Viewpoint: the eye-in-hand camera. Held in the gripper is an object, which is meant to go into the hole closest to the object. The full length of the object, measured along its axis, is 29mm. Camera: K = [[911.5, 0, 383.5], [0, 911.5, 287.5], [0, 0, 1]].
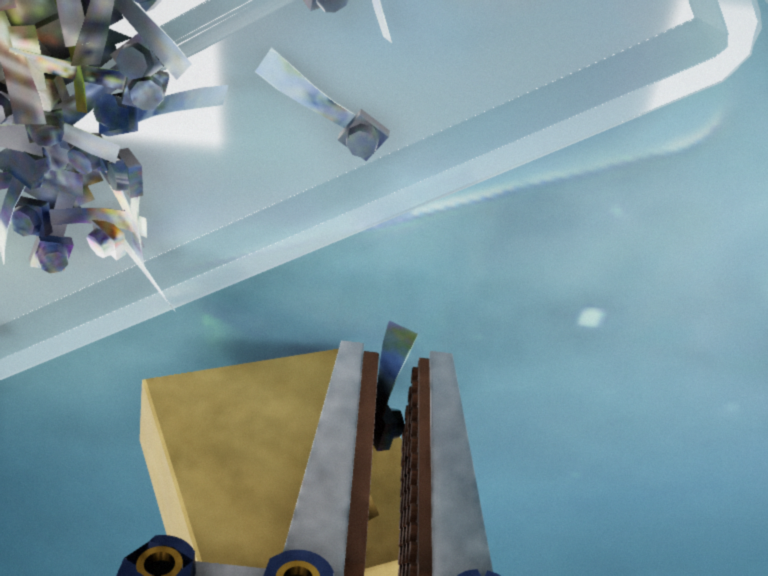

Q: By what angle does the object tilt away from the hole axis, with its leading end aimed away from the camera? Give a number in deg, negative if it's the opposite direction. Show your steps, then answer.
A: If it were straight, the object would be seen about 42° from end-on
It's seen about 47° from end-on
Its back end leans 47 - 42 = 5° away from the camera, so its leading end points towards the camera
Answer: -5

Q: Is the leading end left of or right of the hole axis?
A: right

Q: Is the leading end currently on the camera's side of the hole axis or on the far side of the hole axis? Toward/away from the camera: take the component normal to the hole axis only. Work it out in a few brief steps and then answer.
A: Leading end at (381, 437), hole at (344, 500)
Gap along the axis ≈ 16.5 mm
Pushed straight in, it lands at (366, 487)
Its miss has a component of 18.3 px away from the camera
Scale that way ≈ 3.77 px/mm
Offset = 18.3 / 3.77 = 4.9 mm
Answer: far side

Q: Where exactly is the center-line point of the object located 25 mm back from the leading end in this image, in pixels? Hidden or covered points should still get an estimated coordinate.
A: (409, 342)

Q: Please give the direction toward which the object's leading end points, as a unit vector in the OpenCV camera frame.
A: [-0.21, 0.80, 0.56]

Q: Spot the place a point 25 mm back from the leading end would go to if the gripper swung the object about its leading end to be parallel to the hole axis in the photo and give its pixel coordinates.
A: (407, 349)
